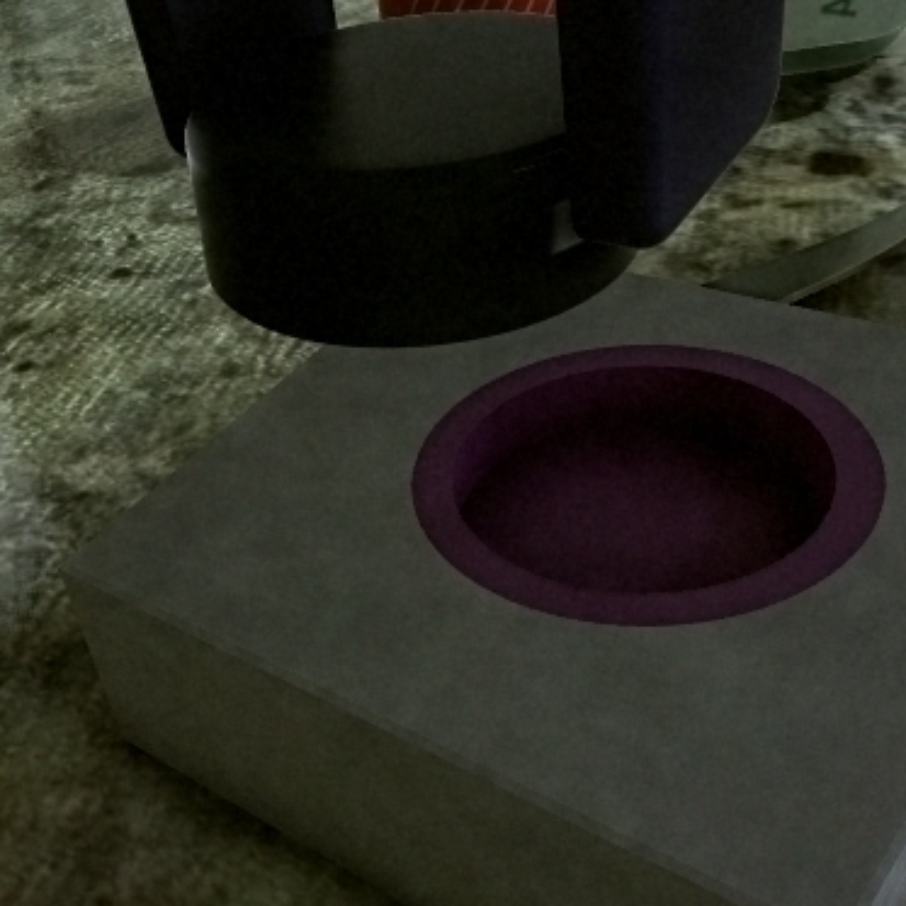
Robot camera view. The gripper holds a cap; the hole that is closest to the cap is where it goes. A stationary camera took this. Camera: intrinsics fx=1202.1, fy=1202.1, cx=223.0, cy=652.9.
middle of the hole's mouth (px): (635, 468)
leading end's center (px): (418, 242)
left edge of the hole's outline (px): (451, 476)
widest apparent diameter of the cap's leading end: 437 px
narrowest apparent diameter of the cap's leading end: 192 px
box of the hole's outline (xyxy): [452, 365, 835, 593]
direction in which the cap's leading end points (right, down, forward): [0.14, 0.72, 0.68]
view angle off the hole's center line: 52 deg
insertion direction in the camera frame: [0.19, 0.69, 0.70]
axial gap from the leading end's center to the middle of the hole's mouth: 34.9 mm
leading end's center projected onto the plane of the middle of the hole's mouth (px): (440, 527)
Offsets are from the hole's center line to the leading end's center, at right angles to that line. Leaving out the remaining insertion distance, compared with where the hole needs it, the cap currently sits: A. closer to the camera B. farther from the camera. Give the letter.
A
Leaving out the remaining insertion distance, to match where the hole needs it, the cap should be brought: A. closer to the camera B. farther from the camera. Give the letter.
B
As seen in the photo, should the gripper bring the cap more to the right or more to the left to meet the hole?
It should bring it more to the right.
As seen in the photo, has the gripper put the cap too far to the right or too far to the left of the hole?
It has put it too far to the left.
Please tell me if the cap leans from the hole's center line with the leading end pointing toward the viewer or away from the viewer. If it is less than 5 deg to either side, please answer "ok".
ok
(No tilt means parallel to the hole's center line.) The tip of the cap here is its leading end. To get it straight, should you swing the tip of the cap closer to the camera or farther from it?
farther
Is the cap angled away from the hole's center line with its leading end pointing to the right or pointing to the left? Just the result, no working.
left
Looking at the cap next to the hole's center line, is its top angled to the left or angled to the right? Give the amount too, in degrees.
2 deg right
